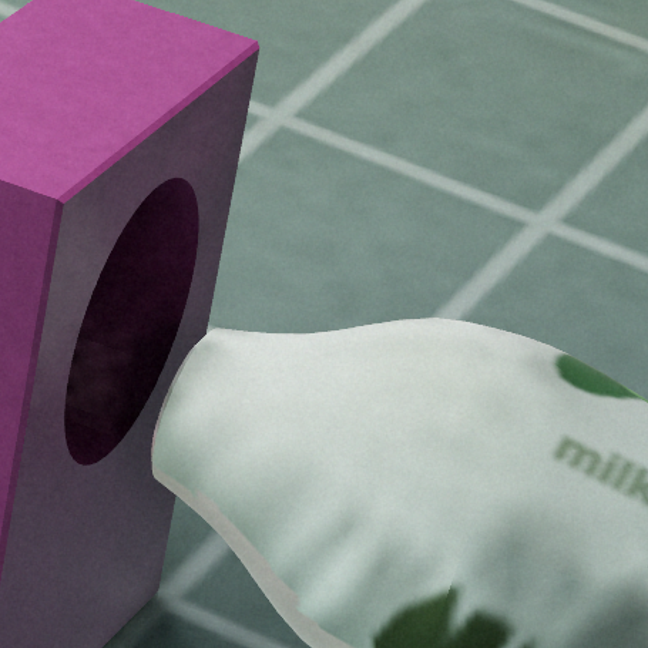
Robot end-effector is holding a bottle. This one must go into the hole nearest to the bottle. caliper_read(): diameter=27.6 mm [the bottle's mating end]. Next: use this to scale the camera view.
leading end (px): (181, 401)
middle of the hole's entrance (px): (133, 322)
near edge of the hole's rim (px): (88, 304)
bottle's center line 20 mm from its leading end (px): (357, 474)
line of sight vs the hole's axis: 72°
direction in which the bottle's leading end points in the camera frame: [-0.88, -0.36, 0.31]
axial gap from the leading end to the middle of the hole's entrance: 6.1 mm
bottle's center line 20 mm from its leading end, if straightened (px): (358, 465)
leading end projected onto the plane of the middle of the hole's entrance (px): (128, 382)
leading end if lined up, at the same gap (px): (186, 341)
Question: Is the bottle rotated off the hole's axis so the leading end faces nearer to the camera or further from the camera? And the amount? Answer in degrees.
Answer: 3° nearer
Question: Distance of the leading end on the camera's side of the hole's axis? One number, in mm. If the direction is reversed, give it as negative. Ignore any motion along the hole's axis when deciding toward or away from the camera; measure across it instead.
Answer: -5.6
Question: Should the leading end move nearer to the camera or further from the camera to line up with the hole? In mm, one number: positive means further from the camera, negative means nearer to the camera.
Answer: -5.6
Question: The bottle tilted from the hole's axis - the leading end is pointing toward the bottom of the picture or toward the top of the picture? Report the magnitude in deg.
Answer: 3° up
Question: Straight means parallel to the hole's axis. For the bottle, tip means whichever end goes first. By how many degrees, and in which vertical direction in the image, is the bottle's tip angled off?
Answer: 3° up
